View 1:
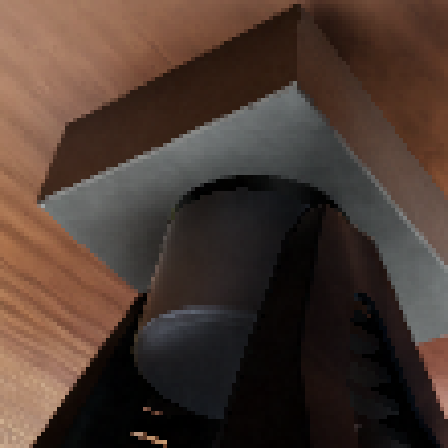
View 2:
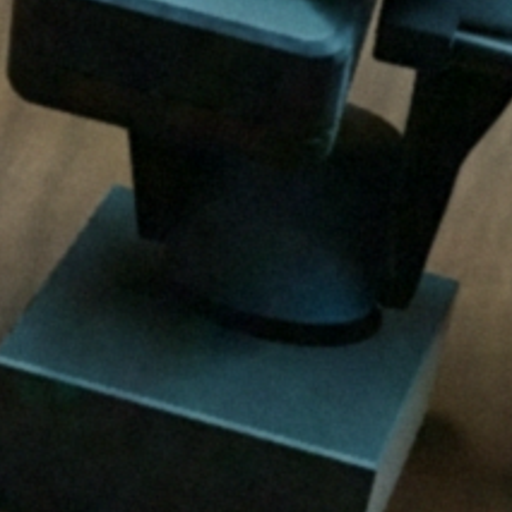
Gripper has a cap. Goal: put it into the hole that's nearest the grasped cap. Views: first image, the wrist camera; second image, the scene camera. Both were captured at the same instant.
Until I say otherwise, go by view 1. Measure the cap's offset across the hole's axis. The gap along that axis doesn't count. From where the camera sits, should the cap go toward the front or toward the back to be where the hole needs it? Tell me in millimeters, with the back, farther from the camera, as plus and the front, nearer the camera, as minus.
-2 mm
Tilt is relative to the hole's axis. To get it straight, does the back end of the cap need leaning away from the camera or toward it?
Away from the camera
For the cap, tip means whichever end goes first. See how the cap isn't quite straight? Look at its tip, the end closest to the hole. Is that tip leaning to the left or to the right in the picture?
Right
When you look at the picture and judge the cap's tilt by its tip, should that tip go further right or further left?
The tip should go further left.
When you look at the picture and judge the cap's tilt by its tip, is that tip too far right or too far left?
The tip is too far right.
